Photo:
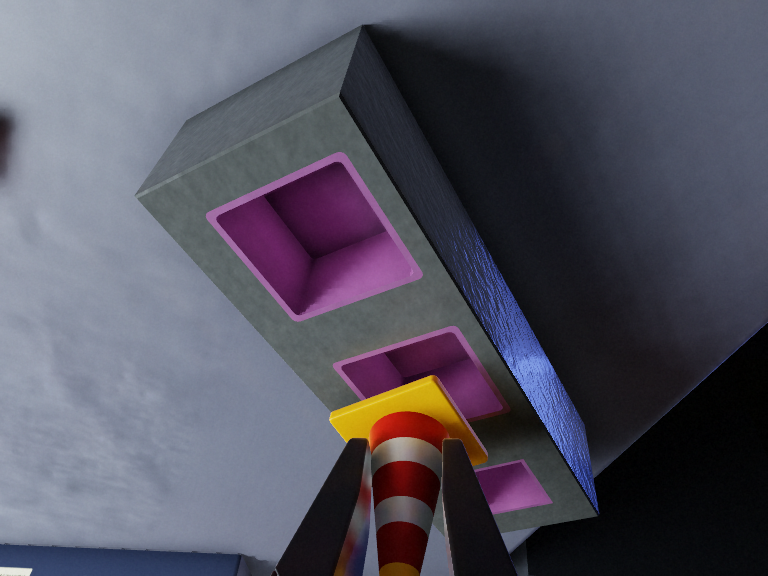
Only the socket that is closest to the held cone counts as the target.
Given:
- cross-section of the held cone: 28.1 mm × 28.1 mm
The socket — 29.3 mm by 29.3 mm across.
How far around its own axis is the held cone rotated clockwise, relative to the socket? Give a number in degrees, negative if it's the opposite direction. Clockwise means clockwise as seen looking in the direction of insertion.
-1.4

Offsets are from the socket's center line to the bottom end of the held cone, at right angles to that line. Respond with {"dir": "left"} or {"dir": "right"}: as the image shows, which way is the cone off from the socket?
{"dir": "left"}

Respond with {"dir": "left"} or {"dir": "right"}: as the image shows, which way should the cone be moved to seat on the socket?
{"dir": "right"}

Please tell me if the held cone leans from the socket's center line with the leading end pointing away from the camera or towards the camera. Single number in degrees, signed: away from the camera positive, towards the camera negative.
8.0

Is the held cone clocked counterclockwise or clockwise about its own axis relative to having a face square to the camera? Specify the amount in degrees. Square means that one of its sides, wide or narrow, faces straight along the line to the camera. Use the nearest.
31.6 deg counterclockwise

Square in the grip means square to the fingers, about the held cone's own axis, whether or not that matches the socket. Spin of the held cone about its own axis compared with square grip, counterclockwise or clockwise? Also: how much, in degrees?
25.2 deg counterclockwise

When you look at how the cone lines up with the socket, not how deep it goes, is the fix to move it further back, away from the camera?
No

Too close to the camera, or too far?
Too far.
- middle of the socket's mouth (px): [422, 388]
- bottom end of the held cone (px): [409, 432]
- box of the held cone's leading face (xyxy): [328, 372, 489, 485]
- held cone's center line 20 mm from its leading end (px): [404, 502]
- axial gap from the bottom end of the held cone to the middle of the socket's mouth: 7.7 mm
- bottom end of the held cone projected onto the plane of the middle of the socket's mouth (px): [411, 407]
